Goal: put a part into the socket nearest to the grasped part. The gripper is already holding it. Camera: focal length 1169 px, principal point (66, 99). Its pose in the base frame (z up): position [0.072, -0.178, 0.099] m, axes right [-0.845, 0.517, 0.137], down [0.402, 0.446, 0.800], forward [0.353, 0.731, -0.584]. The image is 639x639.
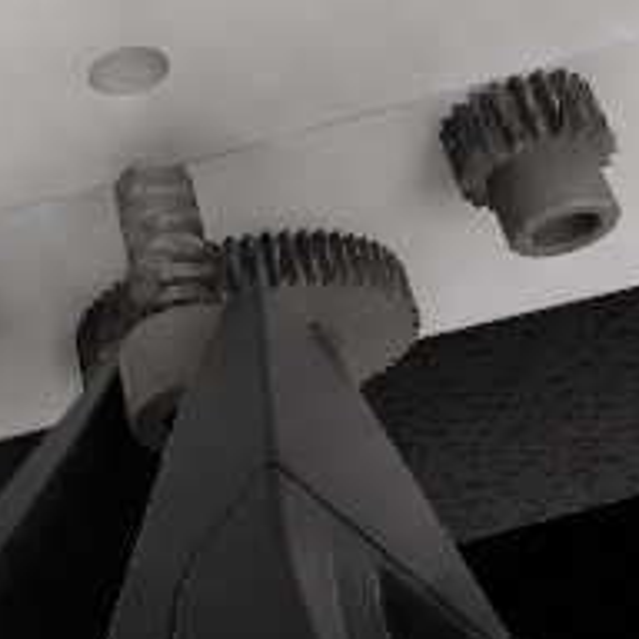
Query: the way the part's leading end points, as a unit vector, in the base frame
[0.07, 0.18, -0.98]
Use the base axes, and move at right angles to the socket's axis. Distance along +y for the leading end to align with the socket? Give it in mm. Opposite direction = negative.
0
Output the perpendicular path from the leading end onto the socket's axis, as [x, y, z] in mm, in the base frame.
[0.0, 0.0, 0.0]
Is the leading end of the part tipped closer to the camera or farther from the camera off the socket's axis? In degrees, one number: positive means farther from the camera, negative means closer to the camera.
11
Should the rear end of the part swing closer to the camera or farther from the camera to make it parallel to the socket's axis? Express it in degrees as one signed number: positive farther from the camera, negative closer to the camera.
11
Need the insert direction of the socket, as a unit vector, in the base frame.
[0.00, 0.00, -1.00]
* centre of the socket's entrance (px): (128, 73)
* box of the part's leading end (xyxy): [114, 157, 191, 211]
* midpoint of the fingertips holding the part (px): (215, 341)
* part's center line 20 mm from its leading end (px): (186, 342)
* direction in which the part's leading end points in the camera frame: [-0.10, -0.67, 0.73]
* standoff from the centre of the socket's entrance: 15 mm
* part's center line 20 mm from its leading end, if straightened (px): (190, 362)
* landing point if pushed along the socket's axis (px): (128, 73)
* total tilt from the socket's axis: 11°
